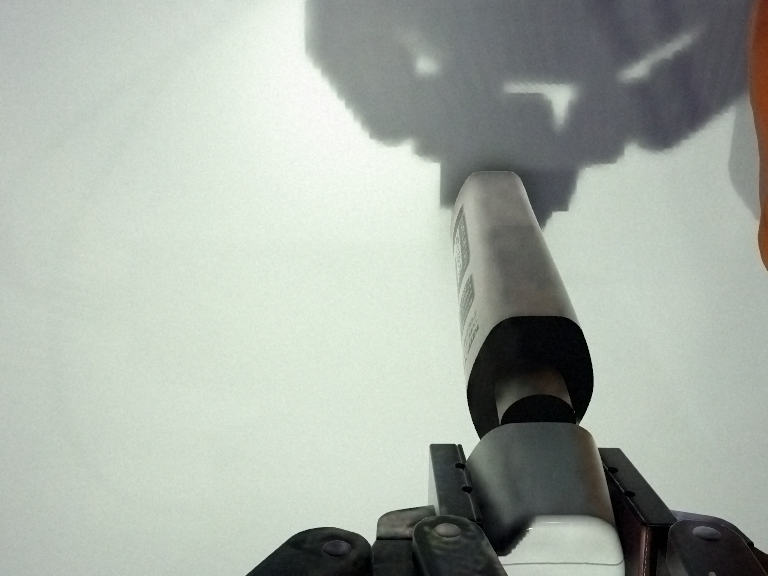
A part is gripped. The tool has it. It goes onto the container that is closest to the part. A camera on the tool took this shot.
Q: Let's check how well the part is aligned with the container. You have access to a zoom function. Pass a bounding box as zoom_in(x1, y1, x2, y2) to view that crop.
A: zoom_in(360, 286, 650, 576)
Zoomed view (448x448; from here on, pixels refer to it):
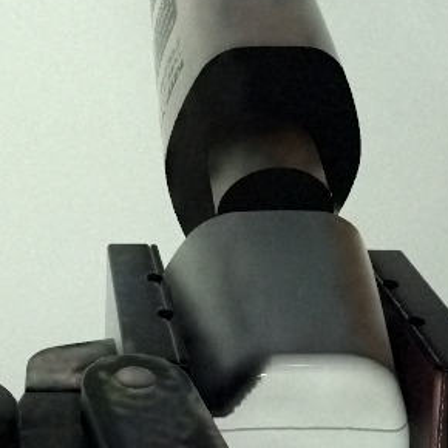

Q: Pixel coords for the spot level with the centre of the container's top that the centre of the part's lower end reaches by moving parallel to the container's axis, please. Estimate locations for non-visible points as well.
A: (239, 220)

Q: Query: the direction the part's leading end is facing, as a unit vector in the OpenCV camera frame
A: [0.00, -0.61, 0.79]

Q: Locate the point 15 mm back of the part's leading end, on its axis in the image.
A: (278, 416)

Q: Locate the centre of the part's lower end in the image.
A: (259, 319)

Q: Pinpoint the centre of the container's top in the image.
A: (275, 213)

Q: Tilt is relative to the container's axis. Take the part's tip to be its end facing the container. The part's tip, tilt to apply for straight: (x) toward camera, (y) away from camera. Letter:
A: y

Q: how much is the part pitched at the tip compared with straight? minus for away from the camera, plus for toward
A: +7°

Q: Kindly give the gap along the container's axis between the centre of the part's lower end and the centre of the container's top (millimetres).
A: 20.4 mm
